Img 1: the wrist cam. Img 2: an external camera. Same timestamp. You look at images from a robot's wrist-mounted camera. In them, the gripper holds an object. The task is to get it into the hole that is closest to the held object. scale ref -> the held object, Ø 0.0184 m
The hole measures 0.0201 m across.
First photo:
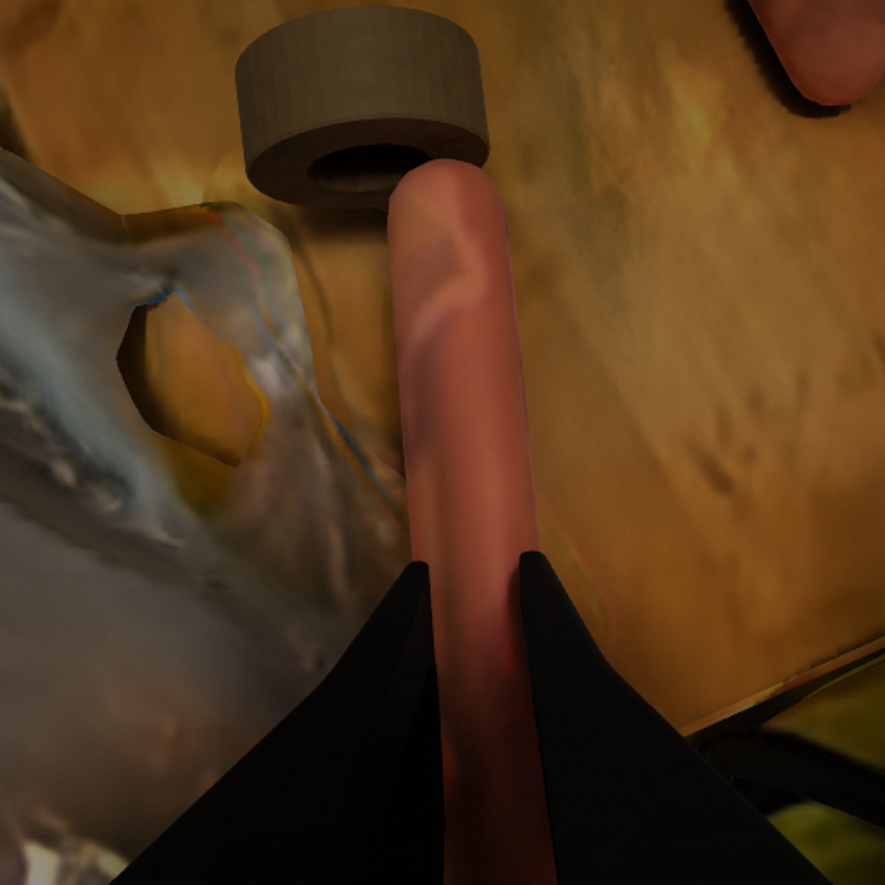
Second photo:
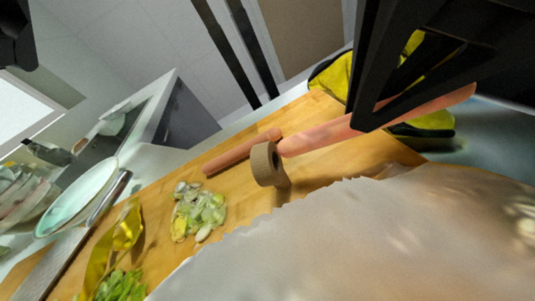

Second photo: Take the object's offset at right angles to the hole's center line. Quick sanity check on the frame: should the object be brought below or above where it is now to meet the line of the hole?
Below
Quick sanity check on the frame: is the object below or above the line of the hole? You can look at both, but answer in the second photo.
Above
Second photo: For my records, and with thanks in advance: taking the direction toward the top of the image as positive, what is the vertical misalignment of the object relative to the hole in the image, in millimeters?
+9.1 mm
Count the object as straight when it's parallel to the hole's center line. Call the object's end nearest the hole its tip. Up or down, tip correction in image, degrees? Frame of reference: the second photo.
Up 5°
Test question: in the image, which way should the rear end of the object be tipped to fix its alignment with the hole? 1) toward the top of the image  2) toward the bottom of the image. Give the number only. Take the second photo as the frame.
2
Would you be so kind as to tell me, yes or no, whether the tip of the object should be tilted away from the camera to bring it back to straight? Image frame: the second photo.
No
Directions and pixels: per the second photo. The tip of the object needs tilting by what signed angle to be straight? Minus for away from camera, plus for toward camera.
+6°
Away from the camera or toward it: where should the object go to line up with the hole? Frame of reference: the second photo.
Toward it
